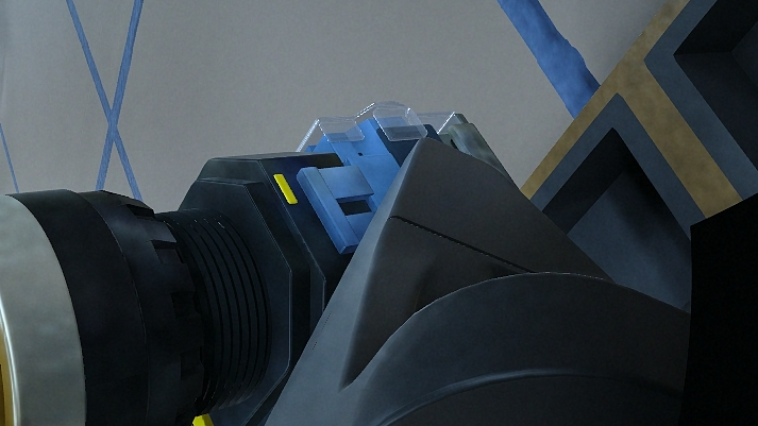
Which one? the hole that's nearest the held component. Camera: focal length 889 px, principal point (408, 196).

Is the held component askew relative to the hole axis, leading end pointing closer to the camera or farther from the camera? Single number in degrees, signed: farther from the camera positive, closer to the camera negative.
10
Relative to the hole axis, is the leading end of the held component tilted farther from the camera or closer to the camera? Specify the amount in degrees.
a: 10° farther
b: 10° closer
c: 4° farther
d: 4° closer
a
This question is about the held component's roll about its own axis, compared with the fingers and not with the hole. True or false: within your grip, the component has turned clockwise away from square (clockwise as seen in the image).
True
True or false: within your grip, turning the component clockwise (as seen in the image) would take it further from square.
True
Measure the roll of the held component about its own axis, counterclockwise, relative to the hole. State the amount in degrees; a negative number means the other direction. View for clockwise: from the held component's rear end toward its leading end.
1
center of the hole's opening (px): (594, 267)
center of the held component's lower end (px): (448, 254)
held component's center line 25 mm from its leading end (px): (305, 284)
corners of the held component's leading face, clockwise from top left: (463, 103), (573, 260), (434, 393), (350, 249)
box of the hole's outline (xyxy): [502, 125, 715, 395]
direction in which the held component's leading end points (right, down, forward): [0.72, -0.10, 0.69]
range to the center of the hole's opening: 14.2 cm
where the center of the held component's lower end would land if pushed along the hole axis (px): (587, 227)
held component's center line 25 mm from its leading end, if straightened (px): (286, 285)
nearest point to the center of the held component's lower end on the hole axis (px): (455, 298)
